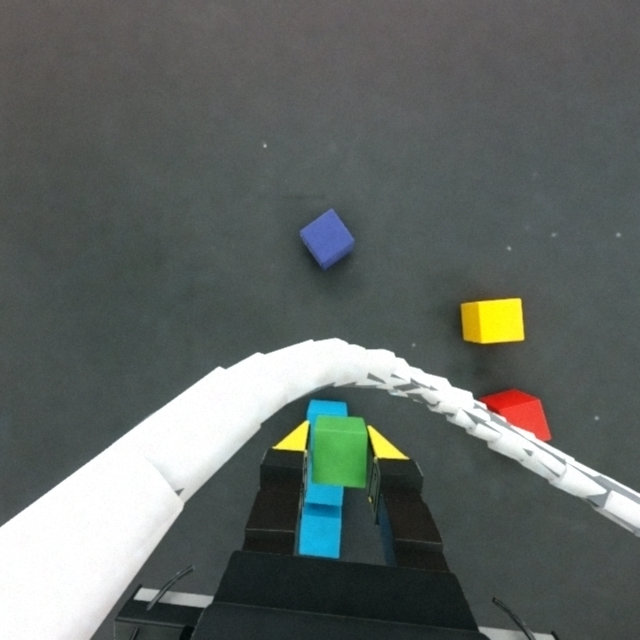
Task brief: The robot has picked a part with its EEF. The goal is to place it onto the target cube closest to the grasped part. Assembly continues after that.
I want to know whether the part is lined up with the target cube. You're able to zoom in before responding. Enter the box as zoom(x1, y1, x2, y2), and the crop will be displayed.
zoom(280, 350, 410, 480)
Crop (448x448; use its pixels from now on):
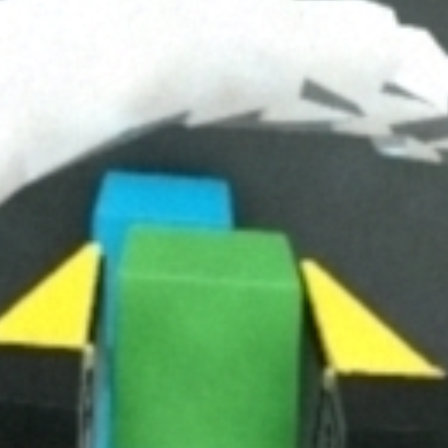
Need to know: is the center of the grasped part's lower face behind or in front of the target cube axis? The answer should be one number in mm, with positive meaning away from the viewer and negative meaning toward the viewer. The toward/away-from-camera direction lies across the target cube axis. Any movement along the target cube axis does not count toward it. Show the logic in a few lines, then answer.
Leading end at [203, 307], target cube at [158, 284]
Gap along the axis ≈ 26.8 mm
Pushed straight on, it lands at [202, 255]
Its miss has a component of 31.3 px toward the viewer
Scale that way ≈ 4.58 px/mm
Offset = 31.3 / 4.58 = 6.8 mm
Answer: -6.8
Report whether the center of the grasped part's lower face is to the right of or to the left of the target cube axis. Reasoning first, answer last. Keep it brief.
Leading end at [203, 307], target cube at [158, 284]
Gap along the axis ≈ 26.8 mm
Pushed straight on, it lands at [202, 255]
Its miss has a component of 42.4 px to the right
Scale that way ≈ 4.61 px/mm
Offset = 42.4 / 4.61 = 9.2 mm
Answer: right
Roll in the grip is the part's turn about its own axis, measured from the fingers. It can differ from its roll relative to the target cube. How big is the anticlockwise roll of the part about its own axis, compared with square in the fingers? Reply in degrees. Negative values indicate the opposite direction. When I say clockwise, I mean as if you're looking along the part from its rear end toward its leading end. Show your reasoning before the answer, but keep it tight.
Across its leading end, its midline runs from [124, 302] to [282, 313]
Square in the fingers, that would run from [124, 301] to [282, 314]
So it's rolled about 1° anticlockwise
Answer: 1
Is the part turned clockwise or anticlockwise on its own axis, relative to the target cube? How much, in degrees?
anticlockwise, 1°
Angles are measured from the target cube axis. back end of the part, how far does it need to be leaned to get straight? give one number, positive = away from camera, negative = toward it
+4°
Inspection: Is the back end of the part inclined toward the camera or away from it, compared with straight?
The back end is inclined 4° toward the camera.
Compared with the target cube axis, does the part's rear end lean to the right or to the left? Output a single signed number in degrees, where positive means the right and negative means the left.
0
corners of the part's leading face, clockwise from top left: [128, 222], [285, 232], [279, 394], [120, 383]
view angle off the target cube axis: 22°
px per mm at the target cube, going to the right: 4.6
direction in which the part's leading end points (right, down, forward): [0.06, 0.06, 1.00]
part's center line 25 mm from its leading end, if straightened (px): [204, 372]
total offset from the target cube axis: 11.5 mm
